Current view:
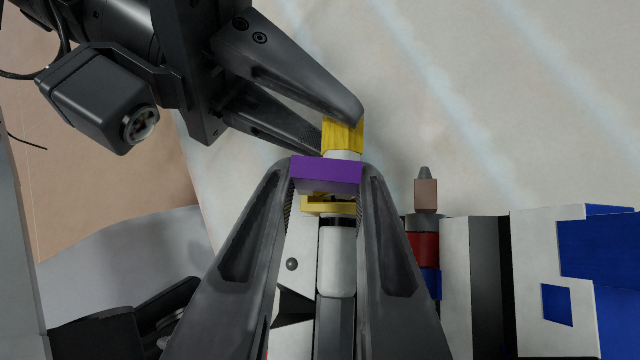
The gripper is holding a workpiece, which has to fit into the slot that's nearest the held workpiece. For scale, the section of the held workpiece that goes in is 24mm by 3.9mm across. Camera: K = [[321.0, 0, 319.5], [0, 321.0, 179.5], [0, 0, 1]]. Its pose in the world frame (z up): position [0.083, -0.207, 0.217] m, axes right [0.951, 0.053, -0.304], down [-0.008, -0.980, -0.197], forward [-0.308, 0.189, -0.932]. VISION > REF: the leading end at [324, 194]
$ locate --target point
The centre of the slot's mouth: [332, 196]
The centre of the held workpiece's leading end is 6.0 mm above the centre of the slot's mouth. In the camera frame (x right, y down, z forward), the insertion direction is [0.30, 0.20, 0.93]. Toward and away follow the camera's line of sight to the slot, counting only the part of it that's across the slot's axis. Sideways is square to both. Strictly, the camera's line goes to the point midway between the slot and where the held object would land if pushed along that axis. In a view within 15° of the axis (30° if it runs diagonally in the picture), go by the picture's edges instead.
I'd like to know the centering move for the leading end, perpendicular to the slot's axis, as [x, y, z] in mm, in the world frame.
[2.0, -0.2, 0.0]
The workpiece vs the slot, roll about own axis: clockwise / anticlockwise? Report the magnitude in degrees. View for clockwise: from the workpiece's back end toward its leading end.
clockwise, 2°
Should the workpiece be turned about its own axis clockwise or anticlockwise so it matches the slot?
anticlockwise
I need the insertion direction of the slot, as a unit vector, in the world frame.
[0.00, 0.00, -1.00]
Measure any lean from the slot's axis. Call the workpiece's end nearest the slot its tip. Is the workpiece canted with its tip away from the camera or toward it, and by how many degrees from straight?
Tip away from the camera, 14°
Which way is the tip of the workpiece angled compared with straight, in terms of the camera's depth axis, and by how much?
Away from the camera, 14°
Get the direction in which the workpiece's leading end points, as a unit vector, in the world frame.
[-0.30, -0.05, -0.95]
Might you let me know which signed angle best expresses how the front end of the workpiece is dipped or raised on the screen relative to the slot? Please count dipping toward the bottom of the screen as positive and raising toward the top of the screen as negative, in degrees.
+10°
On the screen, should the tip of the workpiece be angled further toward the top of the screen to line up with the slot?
Yes
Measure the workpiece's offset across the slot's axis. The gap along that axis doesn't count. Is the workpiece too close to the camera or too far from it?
Too far
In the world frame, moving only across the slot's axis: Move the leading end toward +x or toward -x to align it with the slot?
+x
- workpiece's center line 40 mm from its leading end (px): [325, 171]
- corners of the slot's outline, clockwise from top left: [308, 190], [358, 190], [357, 204], [307, 203]
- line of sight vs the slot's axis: 18°
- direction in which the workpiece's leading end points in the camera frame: [0.00, 0.24, 0.97]
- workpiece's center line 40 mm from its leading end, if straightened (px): [290, 176]
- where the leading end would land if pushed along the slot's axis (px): [328, 196]
